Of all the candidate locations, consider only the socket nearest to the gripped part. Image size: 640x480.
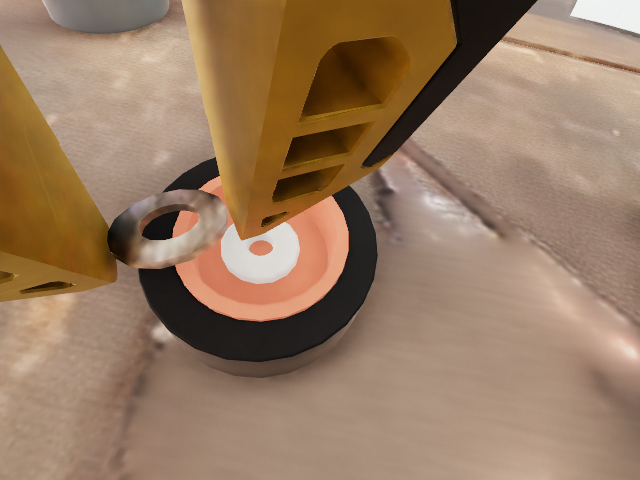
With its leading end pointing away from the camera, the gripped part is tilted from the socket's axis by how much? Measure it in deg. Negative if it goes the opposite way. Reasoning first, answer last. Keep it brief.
If it were straight, the gripped part would be seen about 39° from end-on
It's seen about 54° from end-on
Its back end leans 54 - 39 = 15° away from the camera, so its leading end points towards the camera
Final answer: -15
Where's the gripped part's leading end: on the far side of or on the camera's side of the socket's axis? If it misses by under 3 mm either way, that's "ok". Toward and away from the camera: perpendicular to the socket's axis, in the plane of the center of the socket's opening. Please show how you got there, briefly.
Leading end at (172, 227), socket at (263, 230)
Gap along the axis ≈ 11.7 mm
Pushed straight in, it lands at (184, 253)
Its miss has a component of 6.5 px towards the camera
Scale that way ≈ 2.97 px/mm
Offset = 6.5 / 2.97 = 2.2 mm
Final answer: ok
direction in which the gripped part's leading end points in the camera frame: [0.00, 0.73, 0.68]
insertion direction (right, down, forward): [-0.12, 0.56, 0.82]
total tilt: 15°
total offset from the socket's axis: 22.0 mm
